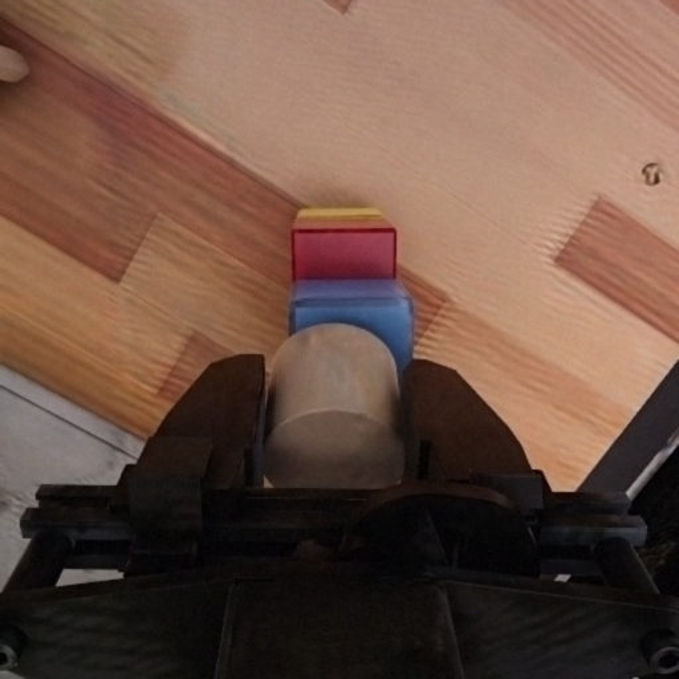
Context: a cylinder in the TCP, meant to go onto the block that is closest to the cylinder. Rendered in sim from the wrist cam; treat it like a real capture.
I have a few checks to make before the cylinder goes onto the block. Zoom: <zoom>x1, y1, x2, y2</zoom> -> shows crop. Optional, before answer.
<zoom>200, 230, 490, 520</zoom>
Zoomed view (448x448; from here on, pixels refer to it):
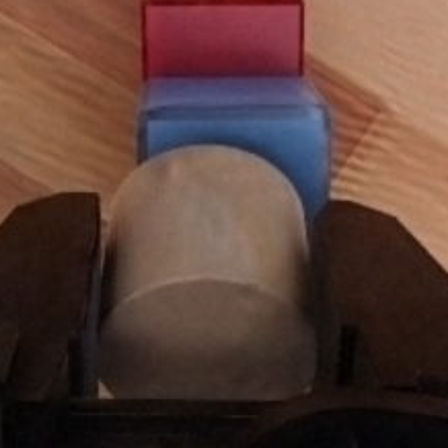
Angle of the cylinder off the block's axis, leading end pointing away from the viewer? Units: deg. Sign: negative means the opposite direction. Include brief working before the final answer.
Leading end at x=206, y=221
20 mm back along its center line: x=206, y=314
If it were straight, that would be at x=210, y=267
The difference has a component of 49.8 px away from the viewer
At about 6.94 px/mm, that's 49.8 / 6.94 = 7.2 mm
Its tail end leans asin(7.2 / 20) = 21° that way, so its leading end points toward the viewer
Final answer: -21
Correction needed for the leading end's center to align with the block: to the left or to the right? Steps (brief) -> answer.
Leading end at x=206, y=221, block at x=234, y=199
Gap along the axis ≈ 6.1 mm
Pushed straight on, it lands at x=205, y=209
Its miss has a component of 29.9 px to the left
Scale that way ≈ 6.39 px/mm
Offset = 29.9 / 6.39 = 4.7 mm
Final answer: Right
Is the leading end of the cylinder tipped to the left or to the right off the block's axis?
Right
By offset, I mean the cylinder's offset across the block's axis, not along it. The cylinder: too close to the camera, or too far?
Too far
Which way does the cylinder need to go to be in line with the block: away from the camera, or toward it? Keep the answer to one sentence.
It needs to go toward the camera.
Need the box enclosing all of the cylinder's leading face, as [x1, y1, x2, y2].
[109, 142, 303, 292]
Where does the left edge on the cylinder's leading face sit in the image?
x=110, y=229
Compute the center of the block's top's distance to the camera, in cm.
16.7 cm
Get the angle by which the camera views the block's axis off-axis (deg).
17°
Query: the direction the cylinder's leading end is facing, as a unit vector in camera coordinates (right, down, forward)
[-0.01, -0.59, 0.81]
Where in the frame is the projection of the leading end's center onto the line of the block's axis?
x=236, y=211
